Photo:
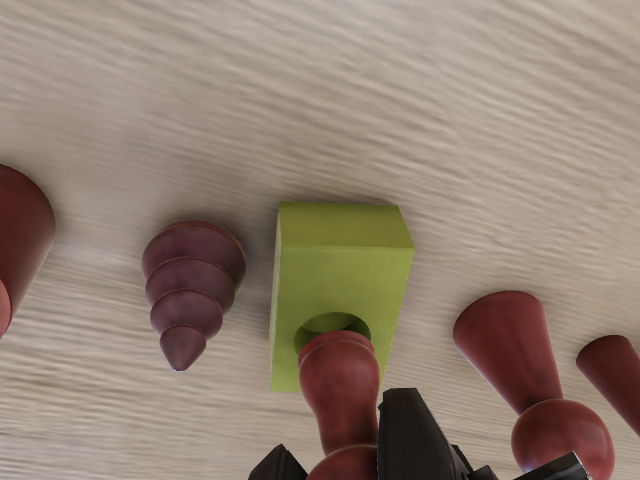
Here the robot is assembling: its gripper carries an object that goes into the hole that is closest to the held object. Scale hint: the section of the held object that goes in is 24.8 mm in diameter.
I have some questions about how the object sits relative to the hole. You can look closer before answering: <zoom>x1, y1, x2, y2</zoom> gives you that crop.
<zoom>100, 140, 440, 480</zoom>
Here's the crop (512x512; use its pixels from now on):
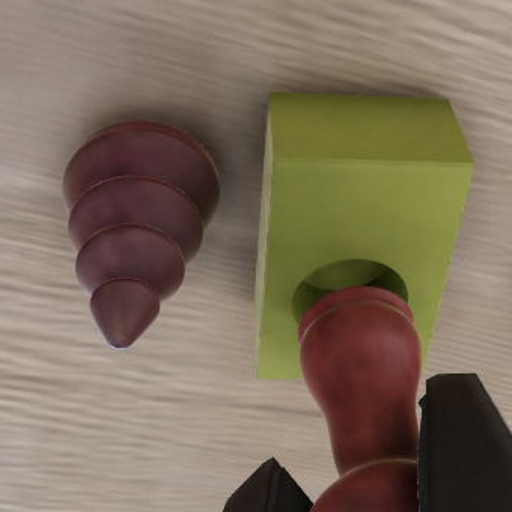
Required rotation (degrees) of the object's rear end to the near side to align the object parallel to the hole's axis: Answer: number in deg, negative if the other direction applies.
-1
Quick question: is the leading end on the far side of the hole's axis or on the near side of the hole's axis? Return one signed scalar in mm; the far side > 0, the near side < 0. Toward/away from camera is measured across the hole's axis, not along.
-5
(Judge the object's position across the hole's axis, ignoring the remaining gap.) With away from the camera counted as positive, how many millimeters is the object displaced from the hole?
-5 mm
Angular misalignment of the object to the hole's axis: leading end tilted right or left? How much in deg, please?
1 degree left
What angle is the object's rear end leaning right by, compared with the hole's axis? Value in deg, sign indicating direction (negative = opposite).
1
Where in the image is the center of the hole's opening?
(350, 303)
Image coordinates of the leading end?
(355, 327)
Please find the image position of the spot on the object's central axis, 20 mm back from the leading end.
(368, 403)
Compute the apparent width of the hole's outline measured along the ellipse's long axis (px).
118
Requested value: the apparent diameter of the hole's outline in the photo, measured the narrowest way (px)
83
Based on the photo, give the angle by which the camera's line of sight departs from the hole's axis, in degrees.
46
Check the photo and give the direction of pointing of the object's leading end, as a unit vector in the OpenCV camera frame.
[-0.10, -0.55, 0.83]
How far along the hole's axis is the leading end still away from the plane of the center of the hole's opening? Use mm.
12 mm
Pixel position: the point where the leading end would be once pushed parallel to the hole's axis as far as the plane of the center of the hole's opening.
(349, 288)
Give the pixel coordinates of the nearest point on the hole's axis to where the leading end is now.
(356, 342)
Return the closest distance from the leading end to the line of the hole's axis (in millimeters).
5
